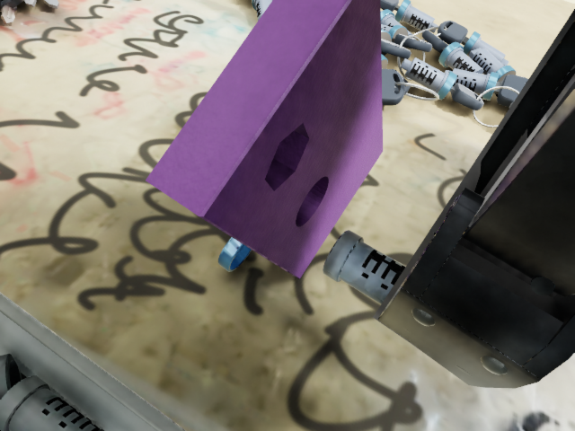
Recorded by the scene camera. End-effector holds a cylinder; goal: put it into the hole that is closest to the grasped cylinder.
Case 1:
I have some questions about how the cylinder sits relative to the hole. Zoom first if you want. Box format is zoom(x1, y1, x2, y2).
zoom(210, 100, 440, 330)
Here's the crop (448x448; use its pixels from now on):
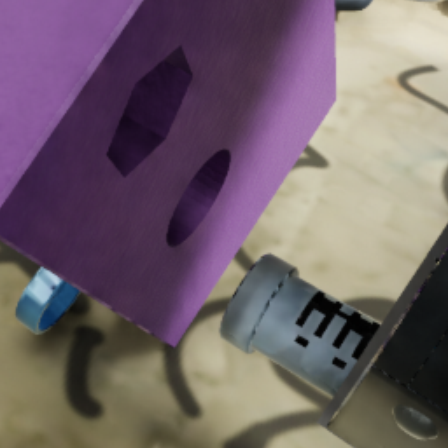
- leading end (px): (244, 295)
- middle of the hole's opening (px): (199, 198)
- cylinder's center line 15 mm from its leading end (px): (335, 347)
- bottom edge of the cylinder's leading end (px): (220, 337)
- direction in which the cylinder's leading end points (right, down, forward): [-0.82, -0.47, 0.33]
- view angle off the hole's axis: 74°
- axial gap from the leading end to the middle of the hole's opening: 14.3 mm
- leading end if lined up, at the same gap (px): (278, 245)
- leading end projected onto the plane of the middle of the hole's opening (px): (165, 245)
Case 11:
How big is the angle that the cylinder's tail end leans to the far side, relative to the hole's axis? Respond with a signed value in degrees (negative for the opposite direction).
-1
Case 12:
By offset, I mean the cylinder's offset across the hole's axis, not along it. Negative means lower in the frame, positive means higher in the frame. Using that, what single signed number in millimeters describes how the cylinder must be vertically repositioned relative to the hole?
+8.9 mm
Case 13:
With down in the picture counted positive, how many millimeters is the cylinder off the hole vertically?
8.9 mm
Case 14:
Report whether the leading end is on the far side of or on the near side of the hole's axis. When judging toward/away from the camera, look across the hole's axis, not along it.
near side
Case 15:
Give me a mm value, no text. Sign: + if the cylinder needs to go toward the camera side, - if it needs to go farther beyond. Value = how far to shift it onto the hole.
-2.3
